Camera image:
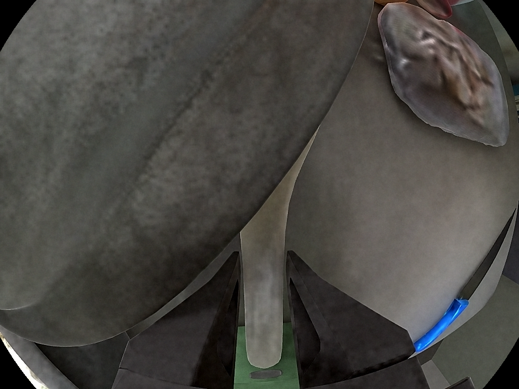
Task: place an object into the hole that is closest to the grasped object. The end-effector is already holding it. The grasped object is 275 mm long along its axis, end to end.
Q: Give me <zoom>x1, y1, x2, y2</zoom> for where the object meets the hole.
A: <zoom>220, 269, 340, 389</zoom>
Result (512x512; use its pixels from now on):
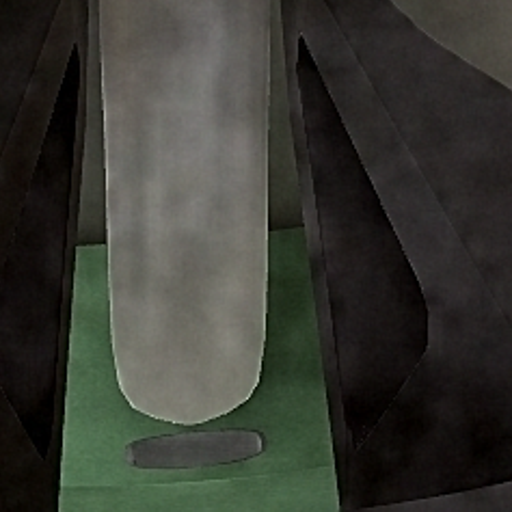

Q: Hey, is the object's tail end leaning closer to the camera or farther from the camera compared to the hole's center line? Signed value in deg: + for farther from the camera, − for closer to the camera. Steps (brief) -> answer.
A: If it were straight, the object would be seen about 32° from end-on
It's seen about 31° from end-on
Its tail end leans 32 - 31 = 1° closer to the camera, so its leading end points farther from the camera
Final answer: -1

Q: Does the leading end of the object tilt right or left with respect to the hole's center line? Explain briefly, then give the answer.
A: Leading end at [189, 408]
50 mm back along its center line: [188, 251]
If it were straight, that would be at [170, 248]
The difference has a component of 17.2 px right
At about 6.48 px/mm, that's 17.2 / 6.48 = 2.7 mm
Its tail end leans asin(2.7 / 50) = 3° that way, so its leading end points left
Final answer: left

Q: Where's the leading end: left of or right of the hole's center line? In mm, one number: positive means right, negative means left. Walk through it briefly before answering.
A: Leading end at [189, 408], hole at [195, 449]
Gap along the axis ≈ 18.3 mm
Pushed straight in, it lands at [194, 450]
Its miss has a component of 0.9 px left
Scale that way ≈ 4.96 px/mm
Offset = 0.9 / 4.96 = 0.2 mm
Final answer: -0.2
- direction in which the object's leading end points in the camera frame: [0.02, 0.98, 0.19]
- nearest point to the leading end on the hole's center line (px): [190, 407]
